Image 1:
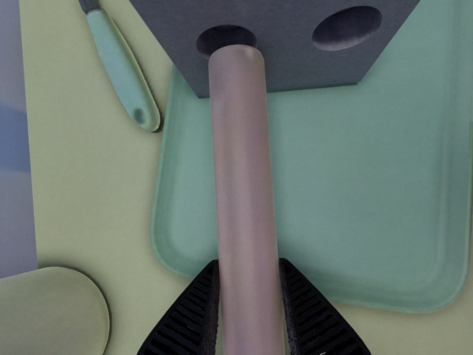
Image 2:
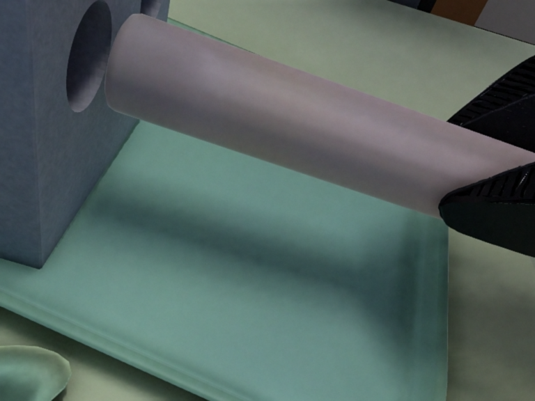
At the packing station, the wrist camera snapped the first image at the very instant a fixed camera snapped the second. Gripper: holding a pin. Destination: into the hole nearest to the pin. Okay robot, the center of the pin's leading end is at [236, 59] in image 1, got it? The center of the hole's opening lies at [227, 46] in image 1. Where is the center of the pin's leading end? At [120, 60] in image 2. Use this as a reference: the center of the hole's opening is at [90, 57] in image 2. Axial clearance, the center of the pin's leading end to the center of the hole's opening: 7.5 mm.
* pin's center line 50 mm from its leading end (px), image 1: [241, 150]
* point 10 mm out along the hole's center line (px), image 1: [227, 64]
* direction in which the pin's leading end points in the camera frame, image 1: [-0.06, -1.00, 0.08]
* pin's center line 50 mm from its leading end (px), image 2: [273, 113]
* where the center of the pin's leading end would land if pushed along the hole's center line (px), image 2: [96, 53]
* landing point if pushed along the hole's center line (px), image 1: [235, 46]
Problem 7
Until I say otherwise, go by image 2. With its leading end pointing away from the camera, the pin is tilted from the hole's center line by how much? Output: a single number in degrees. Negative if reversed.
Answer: -1
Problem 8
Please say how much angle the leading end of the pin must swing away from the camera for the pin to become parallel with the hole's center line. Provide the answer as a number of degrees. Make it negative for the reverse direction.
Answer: 1
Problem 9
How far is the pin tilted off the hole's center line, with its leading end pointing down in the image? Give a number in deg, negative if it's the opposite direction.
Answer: -1
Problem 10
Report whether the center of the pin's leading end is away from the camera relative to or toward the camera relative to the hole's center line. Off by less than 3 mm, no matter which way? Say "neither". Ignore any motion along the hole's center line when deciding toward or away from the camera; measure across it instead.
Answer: away
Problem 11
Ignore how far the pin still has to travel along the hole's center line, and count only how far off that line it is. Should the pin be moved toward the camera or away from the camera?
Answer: toward the camera
